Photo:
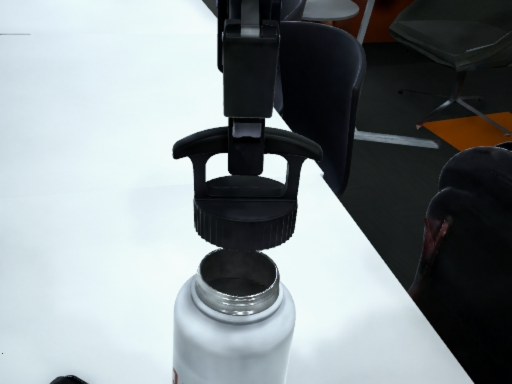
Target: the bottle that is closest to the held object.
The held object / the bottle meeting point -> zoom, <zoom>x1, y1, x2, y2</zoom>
<zoom>140, 120, 330, 310</zoom>
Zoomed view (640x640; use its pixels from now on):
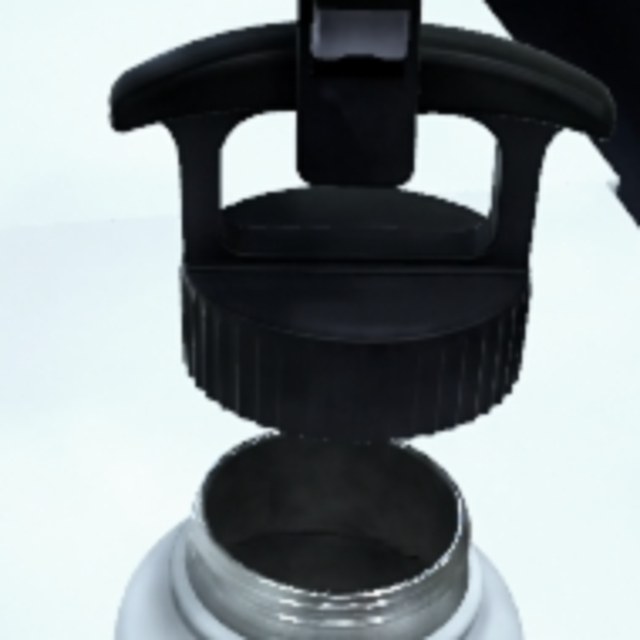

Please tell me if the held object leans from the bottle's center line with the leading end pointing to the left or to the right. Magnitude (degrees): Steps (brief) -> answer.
Leading end at [352, 355]
30 mm back along its center line: [358, 220]
If it were straight, that would be at [363, 228]
The difference has a component of 6.1 px to the left
At about 5.16 px/mm, that's 6.1 / 5.16 = 1.2 mm
Its top leans asin(1.2 / 30) = 2° that way, so its leading end points to the right
=> Right, 2°

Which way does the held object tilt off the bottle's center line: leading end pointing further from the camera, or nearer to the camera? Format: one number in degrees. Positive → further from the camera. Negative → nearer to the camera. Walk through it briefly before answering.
Leading end at [352, 355]
30 mm back along its center line: [358, 220]
If it were straight, that would be at [363, 228]
The difference has a component of 7.6 px further from the camera
At about 2.66 px/mm, that's 7.6 / 2.66 = 2.9 mm
Its top leans asin(2.9 / 30) = 6° that way, so its leading end points nearer to the camera
=> -6
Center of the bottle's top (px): [333, 505]
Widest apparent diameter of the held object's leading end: 338 px
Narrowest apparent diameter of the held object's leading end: 166 px
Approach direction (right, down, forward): [-0.08, 0.85, 0.52]
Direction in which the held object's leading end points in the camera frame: [-0.05, 0.90, 0.44]
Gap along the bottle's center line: 38.2 mm
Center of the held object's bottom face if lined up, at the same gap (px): [346, 356]
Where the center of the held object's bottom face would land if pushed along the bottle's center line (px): [338, 503]
